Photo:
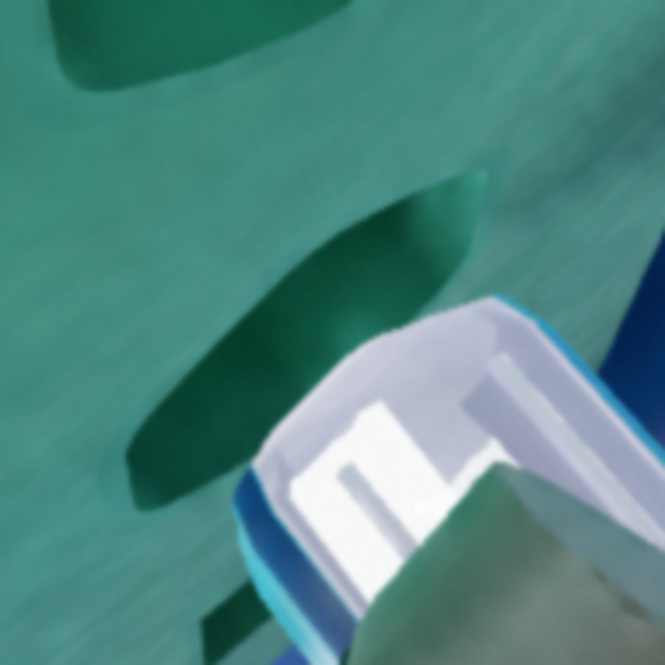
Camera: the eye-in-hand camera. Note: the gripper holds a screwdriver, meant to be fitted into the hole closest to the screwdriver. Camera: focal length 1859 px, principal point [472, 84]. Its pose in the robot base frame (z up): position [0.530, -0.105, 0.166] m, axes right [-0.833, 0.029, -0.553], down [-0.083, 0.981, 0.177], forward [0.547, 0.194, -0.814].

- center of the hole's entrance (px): [313, 343]
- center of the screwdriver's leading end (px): [354, 399]
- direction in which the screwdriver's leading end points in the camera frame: [-0.63, -0.67, 0.40]
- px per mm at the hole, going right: 16.7
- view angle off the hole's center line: 74.8°
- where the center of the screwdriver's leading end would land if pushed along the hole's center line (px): [307, 345]
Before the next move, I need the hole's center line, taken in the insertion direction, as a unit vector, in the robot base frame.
[0.78, -0.63, 0.00]
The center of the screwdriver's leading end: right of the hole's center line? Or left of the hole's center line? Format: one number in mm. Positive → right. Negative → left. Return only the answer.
0
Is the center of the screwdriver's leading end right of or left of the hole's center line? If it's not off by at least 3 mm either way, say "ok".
ok
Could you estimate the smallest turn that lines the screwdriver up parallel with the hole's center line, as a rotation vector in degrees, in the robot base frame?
[-3, -4, -2]
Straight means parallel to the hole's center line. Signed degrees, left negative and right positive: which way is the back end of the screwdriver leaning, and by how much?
-1.8°
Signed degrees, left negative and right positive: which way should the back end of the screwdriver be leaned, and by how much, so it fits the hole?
+1.8°
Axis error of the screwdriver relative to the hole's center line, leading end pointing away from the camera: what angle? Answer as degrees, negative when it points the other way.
+5.7
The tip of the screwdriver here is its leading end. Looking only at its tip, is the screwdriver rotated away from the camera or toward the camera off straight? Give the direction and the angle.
Away from the camera, 5.7°
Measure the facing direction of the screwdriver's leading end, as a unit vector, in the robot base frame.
[0.80, -0.59, -0.10]
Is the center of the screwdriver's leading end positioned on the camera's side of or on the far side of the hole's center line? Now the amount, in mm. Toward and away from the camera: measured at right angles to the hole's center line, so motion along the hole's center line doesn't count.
0 mm
